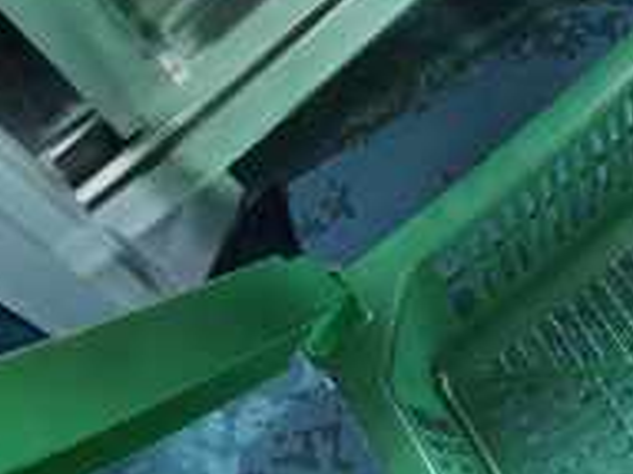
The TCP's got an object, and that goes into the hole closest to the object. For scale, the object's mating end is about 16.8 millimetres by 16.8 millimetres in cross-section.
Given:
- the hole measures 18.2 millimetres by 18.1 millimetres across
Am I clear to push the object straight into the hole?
No. Swing the object's upper end 19° right and 23° toward the top of the picture, pivoting on its bottom. Roll it 11° clockwise, as seen from its upper end. Move the object 2 mm toward the top of the picture. Then guide it straight in.
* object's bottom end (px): [311, 296]
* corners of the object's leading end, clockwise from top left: [305, 251], [351, 293], [315, 341], [271, 299]
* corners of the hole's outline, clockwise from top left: [281, 306], [333, 268], [367, 318], [312, 357]
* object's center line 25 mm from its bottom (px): [269, 317]
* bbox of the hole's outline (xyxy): [281, 268, 367, 357]
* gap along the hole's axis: 19 mm
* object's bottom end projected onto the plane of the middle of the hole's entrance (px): [326, 317]
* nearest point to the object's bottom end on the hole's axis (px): [308, 291]
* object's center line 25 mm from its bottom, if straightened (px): [286, 264]
